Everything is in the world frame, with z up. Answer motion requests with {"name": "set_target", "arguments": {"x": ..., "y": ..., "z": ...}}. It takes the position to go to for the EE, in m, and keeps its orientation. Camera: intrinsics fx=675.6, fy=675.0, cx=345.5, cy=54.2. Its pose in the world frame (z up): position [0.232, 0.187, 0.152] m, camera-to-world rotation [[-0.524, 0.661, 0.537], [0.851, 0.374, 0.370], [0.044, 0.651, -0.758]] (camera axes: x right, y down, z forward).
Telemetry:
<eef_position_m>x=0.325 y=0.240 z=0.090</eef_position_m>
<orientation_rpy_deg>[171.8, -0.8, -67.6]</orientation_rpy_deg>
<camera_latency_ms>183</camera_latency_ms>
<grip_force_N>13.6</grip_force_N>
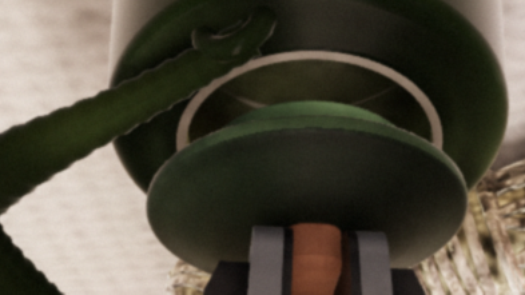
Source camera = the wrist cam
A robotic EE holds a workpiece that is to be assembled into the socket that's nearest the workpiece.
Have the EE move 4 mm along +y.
{"name": "set_target", "arguments": {"x": 0.325, "y": 0.244, "z": 0.090}}

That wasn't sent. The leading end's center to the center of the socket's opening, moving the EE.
{"name": "set_target", "arguments": {"x": 0.327, "y": 0.242, "z": 0.084}}
